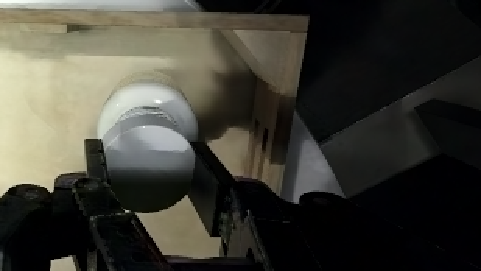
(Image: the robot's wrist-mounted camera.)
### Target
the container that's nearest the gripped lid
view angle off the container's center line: 18°
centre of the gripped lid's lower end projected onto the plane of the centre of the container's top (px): [143, 138]
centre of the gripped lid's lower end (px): [142, 158]
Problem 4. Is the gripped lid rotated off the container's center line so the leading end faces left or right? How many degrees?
11° left
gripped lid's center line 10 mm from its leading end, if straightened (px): [142, 167]
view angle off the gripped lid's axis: 28°
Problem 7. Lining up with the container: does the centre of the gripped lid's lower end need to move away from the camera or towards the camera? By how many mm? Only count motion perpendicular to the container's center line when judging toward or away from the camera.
4.5 mm away
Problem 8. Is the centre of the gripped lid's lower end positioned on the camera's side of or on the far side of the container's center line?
camera's side
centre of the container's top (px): [145, 146]
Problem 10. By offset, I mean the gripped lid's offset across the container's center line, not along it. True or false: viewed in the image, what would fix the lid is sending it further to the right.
True
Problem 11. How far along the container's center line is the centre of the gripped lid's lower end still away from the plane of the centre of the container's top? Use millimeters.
Can't tell exactly from this far: roughly 15 to 36 mm. A closer look would settle it.
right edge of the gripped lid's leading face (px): [190, 157]
